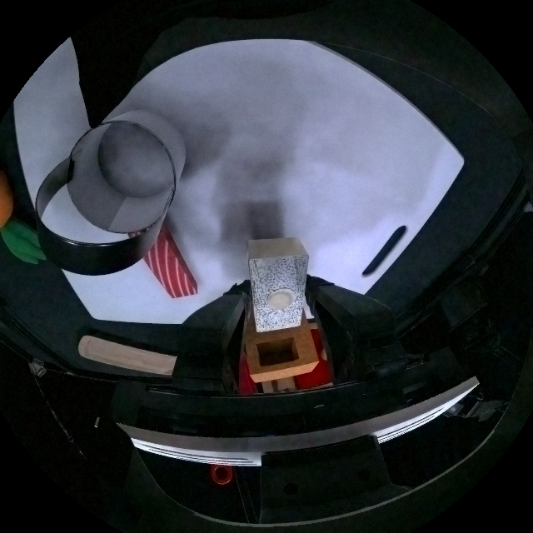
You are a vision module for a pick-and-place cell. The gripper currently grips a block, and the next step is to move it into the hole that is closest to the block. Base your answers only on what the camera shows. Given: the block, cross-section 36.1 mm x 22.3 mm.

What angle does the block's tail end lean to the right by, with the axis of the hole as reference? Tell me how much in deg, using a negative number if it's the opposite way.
1
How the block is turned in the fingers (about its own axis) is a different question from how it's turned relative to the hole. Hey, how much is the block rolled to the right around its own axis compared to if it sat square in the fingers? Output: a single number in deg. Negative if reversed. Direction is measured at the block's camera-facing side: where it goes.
6
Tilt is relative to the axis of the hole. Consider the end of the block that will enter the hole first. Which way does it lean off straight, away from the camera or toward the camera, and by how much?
Toward the camera, 12°
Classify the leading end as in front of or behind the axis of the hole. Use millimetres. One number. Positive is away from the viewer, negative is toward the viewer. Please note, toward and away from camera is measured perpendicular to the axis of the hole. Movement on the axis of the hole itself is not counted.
19.9
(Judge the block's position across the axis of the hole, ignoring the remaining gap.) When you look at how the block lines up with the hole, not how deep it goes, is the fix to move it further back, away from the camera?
No
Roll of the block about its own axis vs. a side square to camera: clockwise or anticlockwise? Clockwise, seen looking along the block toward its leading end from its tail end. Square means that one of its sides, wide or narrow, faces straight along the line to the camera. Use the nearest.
Anticlockwise
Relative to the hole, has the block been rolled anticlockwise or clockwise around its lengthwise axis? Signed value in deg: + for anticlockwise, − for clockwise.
-1
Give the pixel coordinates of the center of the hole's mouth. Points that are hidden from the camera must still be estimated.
[277, 352]
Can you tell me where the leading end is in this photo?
[276, 319]
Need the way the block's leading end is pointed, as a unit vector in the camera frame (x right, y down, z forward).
[0.03, 0.79, 0.62]
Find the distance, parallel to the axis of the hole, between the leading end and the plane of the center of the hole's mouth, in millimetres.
Can't tell exactly from this far: roughly 21 to 42 mm. A closer look would help.
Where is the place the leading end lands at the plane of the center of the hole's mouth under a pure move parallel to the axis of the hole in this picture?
[276, 332]
